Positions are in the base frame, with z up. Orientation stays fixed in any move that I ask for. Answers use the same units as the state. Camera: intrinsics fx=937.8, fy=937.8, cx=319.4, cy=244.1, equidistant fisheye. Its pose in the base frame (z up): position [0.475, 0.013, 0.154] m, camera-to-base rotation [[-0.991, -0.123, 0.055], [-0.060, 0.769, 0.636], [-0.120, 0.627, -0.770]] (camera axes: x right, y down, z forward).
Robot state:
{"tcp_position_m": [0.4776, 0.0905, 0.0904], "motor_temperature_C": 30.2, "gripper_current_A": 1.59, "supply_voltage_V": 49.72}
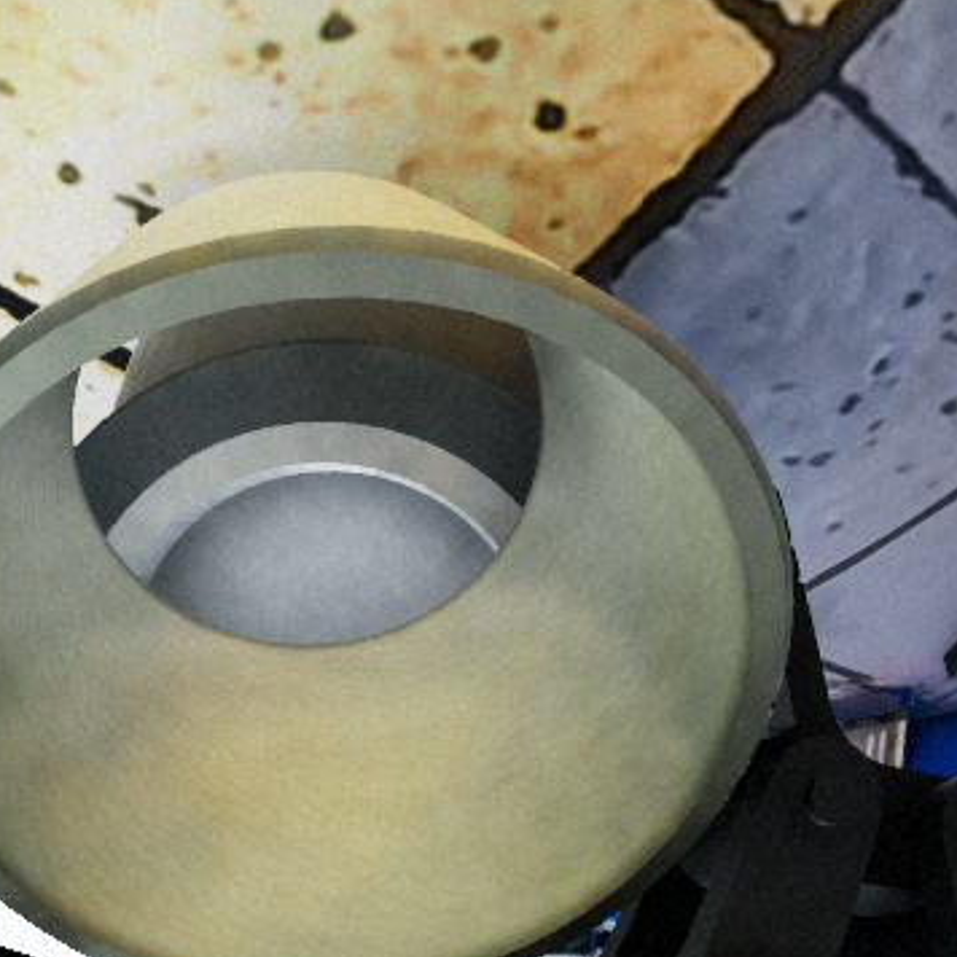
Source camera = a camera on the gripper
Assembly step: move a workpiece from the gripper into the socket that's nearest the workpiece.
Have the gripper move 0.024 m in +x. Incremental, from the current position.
[0.0240, 0.0000, 0.0000]

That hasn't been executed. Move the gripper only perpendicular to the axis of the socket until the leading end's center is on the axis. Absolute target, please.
[0.4742, 0.1091, 0.1199]
